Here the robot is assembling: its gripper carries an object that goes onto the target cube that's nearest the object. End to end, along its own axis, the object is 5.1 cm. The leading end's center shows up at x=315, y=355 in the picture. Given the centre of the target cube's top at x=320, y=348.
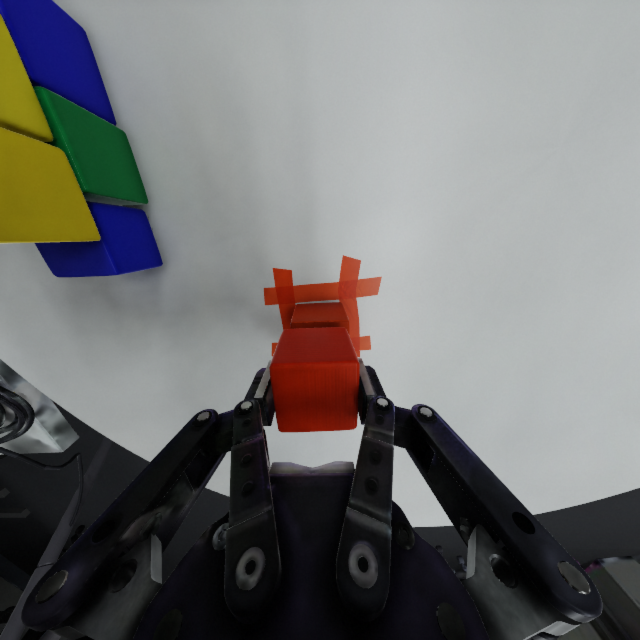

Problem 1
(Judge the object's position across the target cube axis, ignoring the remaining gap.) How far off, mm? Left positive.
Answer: 4.2 mm
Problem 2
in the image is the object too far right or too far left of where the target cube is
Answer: too far left
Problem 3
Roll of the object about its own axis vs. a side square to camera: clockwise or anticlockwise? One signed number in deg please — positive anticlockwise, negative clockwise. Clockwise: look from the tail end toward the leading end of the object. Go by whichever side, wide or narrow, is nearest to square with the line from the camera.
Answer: 3
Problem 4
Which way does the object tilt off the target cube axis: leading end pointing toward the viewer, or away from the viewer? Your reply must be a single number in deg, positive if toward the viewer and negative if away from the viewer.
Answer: -3
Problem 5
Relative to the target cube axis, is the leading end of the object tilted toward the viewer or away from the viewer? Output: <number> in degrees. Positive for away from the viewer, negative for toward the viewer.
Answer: 3
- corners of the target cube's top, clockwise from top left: x=289, y=322, x=350, y=320, x=349, y=370, x=295, y=372
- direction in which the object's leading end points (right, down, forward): [-0.01, -0.35, 0.94]
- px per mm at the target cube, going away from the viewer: 1.0
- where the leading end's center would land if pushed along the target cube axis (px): x=316, y=349
